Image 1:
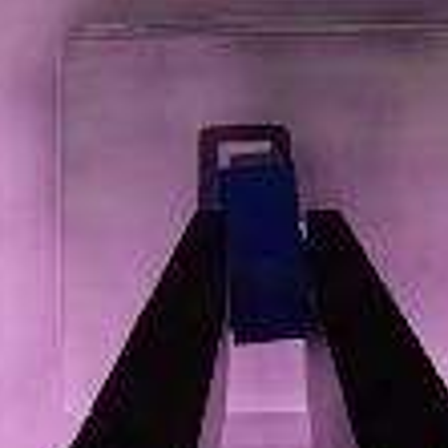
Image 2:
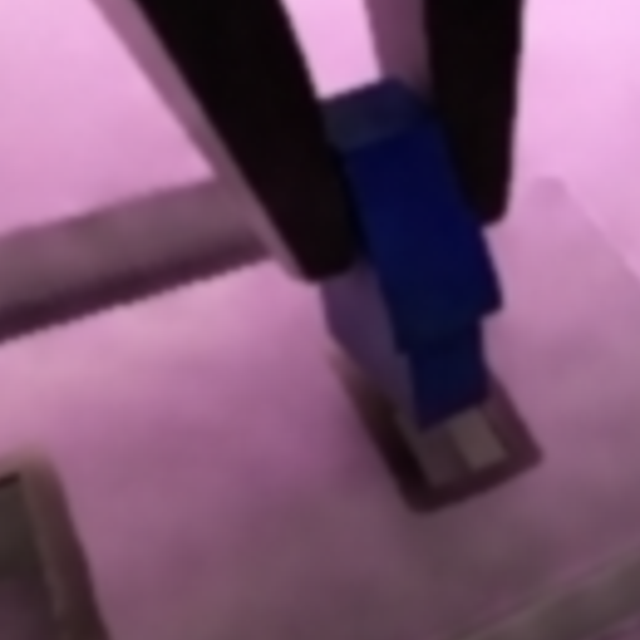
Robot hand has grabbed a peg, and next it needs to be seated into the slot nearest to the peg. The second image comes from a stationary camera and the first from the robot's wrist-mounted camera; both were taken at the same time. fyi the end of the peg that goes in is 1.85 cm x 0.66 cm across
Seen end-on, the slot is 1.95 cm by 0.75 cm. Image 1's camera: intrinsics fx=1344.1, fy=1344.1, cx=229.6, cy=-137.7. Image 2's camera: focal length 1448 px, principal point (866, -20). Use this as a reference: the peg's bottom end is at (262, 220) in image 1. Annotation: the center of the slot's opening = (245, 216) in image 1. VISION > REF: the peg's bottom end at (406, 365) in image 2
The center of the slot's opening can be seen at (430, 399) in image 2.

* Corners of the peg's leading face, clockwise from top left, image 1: (228, 154), (279, 148), (295, 286), (245, 292)
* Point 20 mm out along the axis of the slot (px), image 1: (243, 245)
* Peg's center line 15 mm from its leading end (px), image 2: (385, 222)
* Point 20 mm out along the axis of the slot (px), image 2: (424, 233)
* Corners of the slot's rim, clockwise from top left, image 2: (353, 346), (429, 319), (512, 455), (431, 489)
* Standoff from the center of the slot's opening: 5.7 mm
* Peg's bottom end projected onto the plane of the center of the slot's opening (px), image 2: (408, 410)
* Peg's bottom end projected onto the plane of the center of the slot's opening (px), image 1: (262, 213)
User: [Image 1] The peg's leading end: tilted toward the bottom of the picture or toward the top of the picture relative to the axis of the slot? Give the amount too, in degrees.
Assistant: 9° up
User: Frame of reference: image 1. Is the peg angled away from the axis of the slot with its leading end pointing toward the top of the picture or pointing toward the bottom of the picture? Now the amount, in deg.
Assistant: 9° up
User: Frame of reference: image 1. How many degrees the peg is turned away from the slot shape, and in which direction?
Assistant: 6° counterclockwise
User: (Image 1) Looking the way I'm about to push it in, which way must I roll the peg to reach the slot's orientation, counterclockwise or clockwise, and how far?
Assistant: Clockwise, 6°.
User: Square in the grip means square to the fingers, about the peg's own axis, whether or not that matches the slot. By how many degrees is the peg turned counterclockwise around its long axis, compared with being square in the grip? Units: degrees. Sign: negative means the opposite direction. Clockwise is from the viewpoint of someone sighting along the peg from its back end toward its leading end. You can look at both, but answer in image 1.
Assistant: +7
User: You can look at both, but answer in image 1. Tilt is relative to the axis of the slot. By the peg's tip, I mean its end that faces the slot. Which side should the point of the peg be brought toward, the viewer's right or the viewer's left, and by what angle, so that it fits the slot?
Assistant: The viewer's right, 2°
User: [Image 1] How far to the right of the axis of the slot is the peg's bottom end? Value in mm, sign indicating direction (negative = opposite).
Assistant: +2.2
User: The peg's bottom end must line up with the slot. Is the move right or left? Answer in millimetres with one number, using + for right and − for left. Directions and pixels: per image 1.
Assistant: -2.2
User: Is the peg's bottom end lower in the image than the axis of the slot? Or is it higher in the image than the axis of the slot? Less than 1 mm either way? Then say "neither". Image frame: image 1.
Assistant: neither
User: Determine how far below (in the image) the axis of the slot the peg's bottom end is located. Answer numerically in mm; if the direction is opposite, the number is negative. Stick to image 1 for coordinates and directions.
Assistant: -0.4
